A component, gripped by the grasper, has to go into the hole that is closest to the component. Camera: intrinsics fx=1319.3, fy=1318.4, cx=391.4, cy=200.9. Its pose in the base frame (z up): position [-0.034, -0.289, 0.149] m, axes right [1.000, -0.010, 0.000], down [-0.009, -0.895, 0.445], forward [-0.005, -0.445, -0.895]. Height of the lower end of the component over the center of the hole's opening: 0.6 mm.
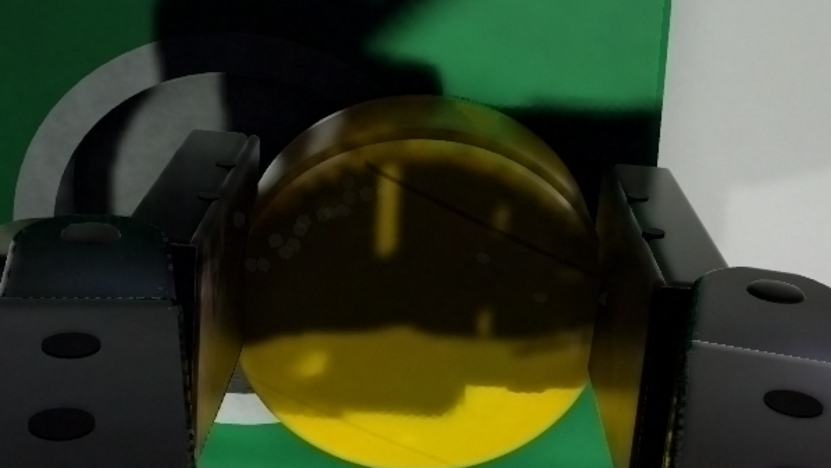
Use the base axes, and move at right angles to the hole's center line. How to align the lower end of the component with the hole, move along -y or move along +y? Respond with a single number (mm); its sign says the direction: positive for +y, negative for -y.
+2
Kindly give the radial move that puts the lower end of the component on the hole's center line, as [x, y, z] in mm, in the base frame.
[-20.6, 1.6, 0.0]
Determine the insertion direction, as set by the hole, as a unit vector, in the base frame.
[0.00, 0.00, -1.00]
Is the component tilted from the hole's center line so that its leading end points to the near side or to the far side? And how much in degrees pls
near side, 1°
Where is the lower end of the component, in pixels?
(417, 256)
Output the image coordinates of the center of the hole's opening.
(236, 242)
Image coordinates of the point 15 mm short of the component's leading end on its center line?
(418, 327)
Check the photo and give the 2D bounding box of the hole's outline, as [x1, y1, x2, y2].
[54, 71, 418, 393]
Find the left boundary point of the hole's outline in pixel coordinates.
(53, 226)
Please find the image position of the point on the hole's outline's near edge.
(246, 72)
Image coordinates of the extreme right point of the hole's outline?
(417, 259)
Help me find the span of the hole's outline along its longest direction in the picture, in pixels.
366 px
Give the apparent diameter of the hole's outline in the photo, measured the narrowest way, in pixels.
318 px
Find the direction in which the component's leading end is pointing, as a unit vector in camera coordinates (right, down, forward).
[0.01, -0.46, 0.89]
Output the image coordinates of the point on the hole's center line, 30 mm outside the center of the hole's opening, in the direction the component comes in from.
(202, 394)
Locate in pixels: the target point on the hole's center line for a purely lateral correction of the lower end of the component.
(235, 245)
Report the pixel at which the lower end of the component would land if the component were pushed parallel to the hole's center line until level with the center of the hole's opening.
(417, 253)
